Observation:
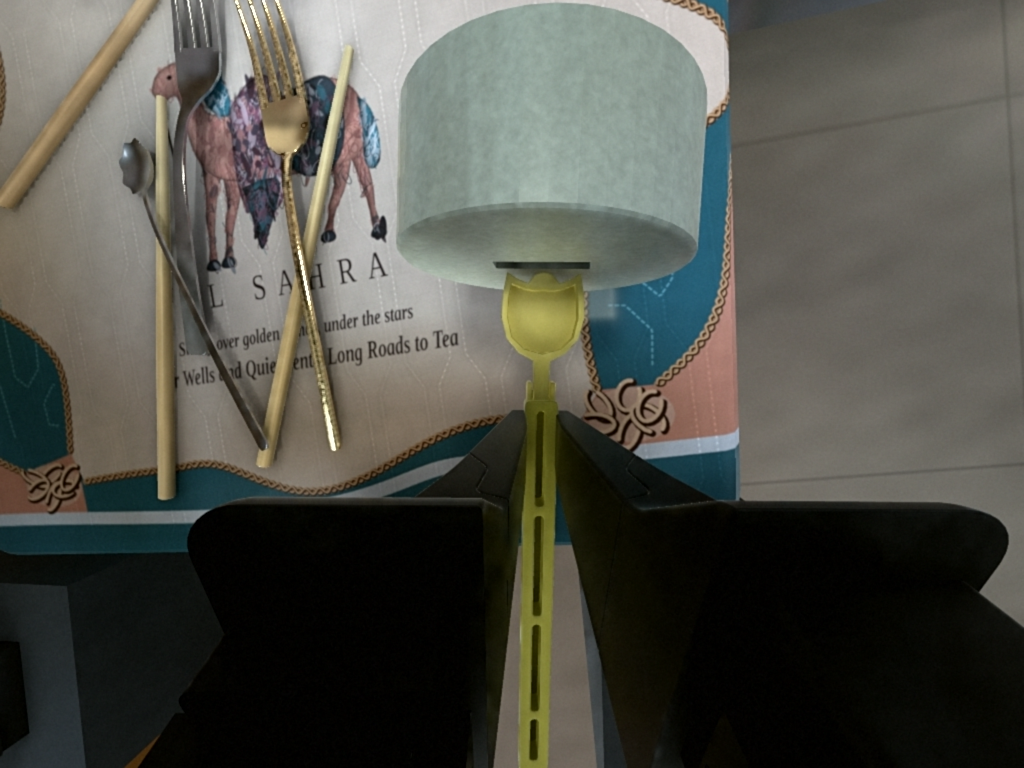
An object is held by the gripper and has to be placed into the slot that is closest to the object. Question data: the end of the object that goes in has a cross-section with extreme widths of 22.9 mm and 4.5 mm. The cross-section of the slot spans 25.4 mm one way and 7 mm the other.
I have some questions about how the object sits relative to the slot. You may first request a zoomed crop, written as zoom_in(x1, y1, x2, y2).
zoom_in(410, 200, 790, 580)
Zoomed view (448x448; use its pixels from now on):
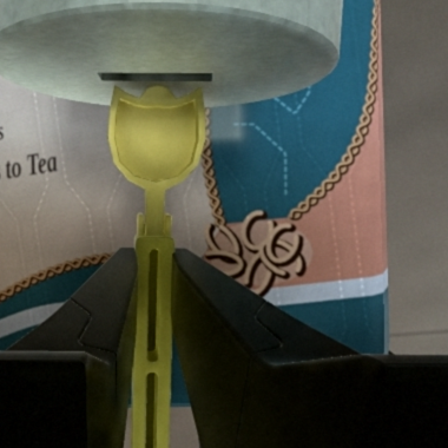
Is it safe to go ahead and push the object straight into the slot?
Not yet. Swing the object's rear end 4.1 degrees closer to the camera, pivoting on its leading end. Twist it 8.5 degrees counterclockwise, as seen from its rear end. Move the object 4.7 mm closer to the camera. Then push it straight in.
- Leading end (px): (157, 86)
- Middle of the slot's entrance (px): (155, 77)
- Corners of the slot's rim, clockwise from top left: (96, 72), (214, 73), (211, 81), (101, 80)
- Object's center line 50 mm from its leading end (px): (152, 293)
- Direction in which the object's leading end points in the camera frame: [0.01, -0.99, -0.13]
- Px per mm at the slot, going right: 4.5
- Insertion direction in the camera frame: [0.04, -1.00, -0.06]
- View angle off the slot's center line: 75.3 degrees
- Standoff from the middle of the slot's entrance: 1.0 mm
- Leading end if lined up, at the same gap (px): (155, 81)
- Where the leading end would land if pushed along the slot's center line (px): (157, 82)
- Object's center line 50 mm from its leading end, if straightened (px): (148, 297)
